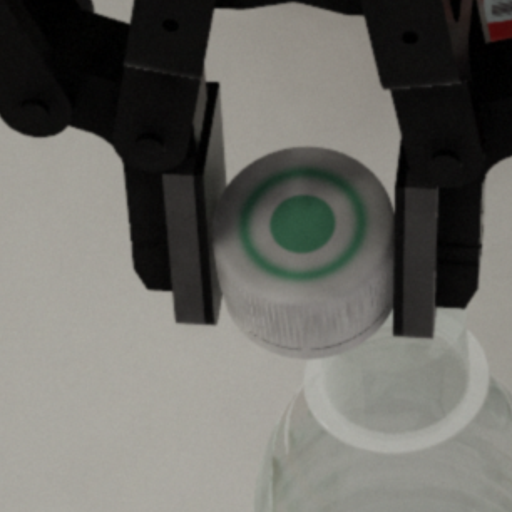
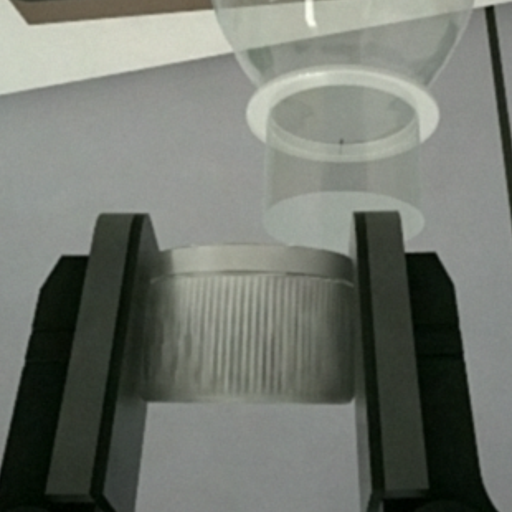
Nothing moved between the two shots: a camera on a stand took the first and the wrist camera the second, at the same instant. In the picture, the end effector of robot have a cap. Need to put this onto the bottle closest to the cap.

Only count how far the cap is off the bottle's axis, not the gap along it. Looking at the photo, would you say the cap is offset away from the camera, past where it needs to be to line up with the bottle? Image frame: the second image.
No
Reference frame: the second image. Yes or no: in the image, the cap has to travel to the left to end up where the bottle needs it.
No
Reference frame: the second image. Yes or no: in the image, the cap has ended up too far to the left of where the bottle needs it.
Yes
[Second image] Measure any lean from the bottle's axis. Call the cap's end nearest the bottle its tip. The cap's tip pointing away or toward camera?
toward
